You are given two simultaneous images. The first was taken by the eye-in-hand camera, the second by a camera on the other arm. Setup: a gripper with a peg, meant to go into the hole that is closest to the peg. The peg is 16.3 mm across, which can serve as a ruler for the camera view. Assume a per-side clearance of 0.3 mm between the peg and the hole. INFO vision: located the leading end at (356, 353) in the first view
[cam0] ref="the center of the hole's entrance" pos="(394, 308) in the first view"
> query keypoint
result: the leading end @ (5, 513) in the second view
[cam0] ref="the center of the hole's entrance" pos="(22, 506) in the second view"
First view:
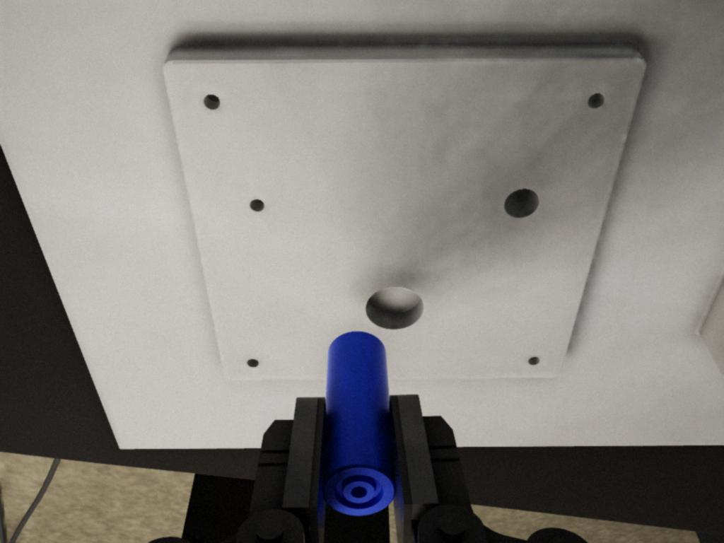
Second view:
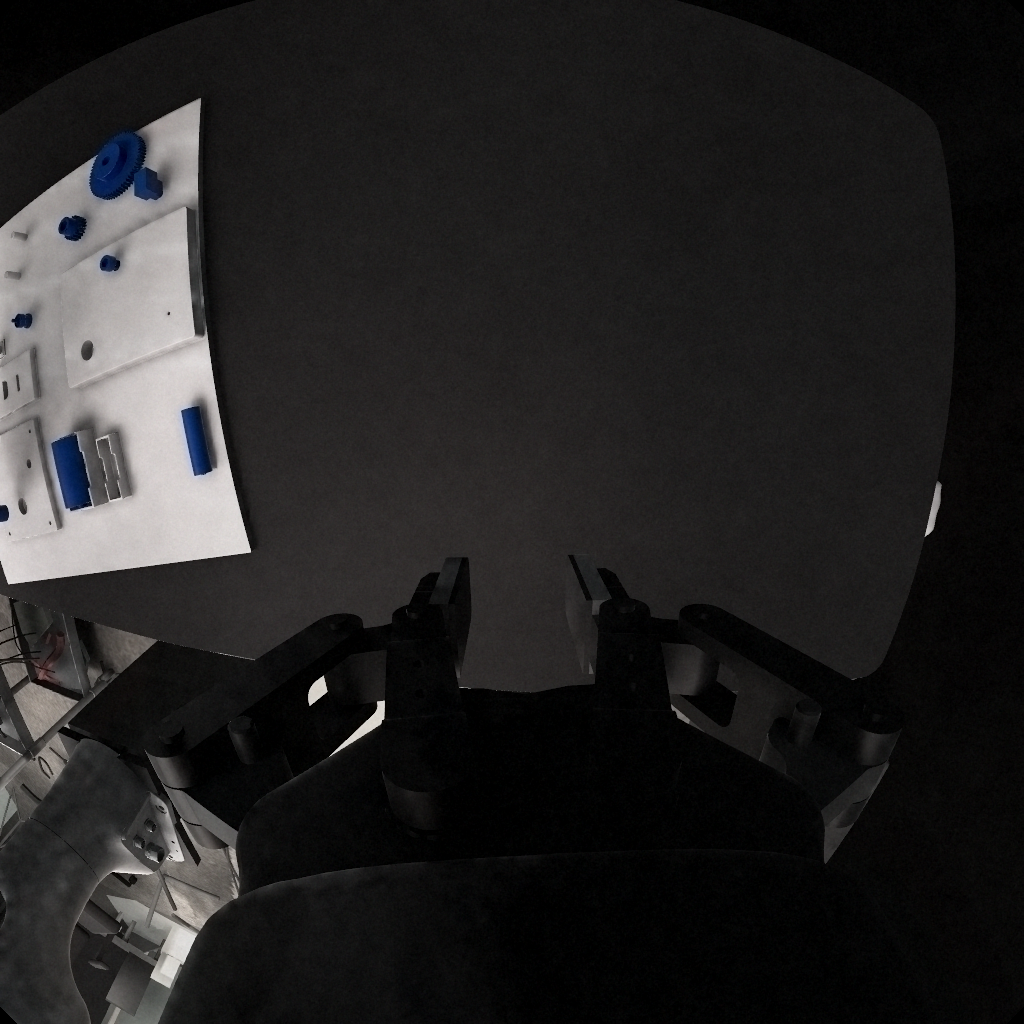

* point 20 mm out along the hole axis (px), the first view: (397, 358)
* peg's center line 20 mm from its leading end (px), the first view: (357, 402)
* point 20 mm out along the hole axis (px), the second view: (8, 511)
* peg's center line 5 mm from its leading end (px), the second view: (2, 513)
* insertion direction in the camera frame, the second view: [-0.02, -0.26, 0.96]
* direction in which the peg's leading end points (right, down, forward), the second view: [-0.01, -0.11, 0.99]
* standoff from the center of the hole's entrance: 17.7 mm
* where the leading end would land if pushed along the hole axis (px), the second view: (17, 508)
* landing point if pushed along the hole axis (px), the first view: (356, 310)

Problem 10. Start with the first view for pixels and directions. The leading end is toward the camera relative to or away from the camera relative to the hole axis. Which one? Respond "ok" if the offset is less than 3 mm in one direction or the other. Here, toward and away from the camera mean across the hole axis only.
ok

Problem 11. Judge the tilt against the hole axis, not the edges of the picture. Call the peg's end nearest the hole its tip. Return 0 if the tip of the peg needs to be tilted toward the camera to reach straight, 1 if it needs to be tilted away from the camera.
0

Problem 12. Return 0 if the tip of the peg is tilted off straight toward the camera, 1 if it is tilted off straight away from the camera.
1
